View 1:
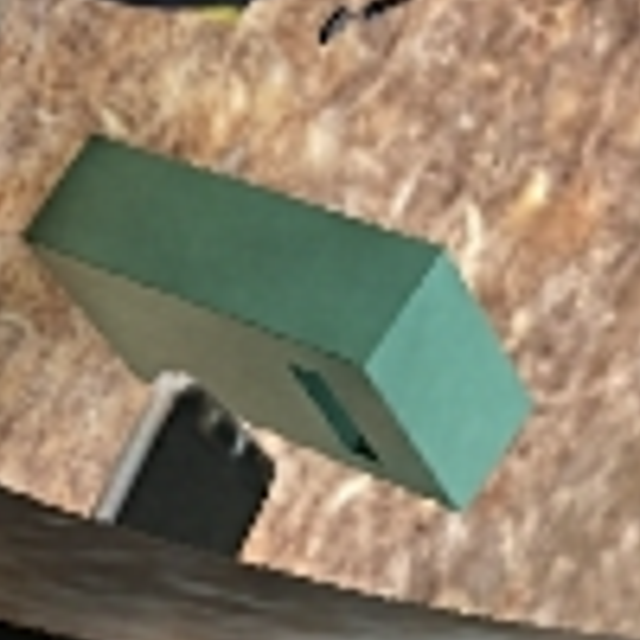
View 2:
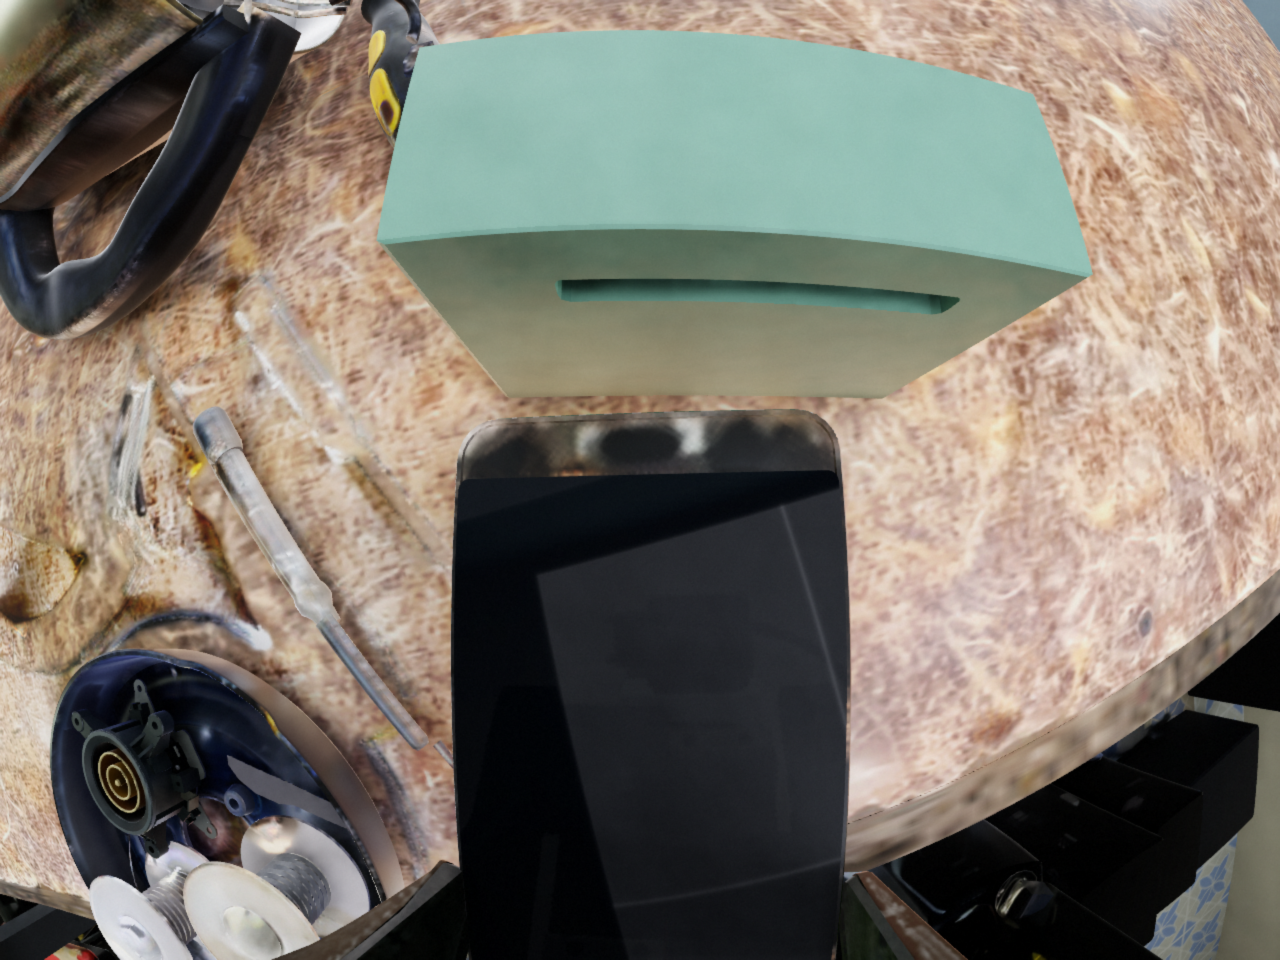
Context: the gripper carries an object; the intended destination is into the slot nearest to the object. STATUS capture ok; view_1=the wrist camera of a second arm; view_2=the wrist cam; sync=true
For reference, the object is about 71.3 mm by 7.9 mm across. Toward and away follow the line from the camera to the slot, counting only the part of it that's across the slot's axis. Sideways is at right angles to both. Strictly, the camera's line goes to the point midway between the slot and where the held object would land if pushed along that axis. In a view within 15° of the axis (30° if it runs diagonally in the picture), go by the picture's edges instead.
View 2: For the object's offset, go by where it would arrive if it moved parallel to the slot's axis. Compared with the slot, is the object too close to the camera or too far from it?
Too far

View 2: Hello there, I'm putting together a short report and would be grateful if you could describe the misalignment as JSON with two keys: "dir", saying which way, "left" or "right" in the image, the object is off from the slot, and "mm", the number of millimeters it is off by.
{"dir": "left", "mm": 23.1}

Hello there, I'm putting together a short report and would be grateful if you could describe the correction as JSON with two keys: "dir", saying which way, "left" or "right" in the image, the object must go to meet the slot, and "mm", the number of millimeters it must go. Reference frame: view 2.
{"dir": "right", "mm": 23.1}

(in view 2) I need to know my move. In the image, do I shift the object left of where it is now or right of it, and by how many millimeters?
Right of it, 23.1 mm

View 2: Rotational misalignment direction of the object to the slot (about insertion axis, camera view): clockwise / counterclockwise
counterclockwise

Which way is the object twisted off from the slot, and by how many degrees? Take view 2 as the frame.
Counterclockwise, 6°

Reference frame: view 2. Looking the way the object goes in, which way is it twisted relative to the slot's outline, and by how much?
Counterclockwise, 6°

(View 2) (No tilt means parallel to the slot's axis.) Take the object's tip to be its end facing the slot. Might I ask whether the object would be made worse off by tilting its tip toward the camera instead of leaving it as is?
No
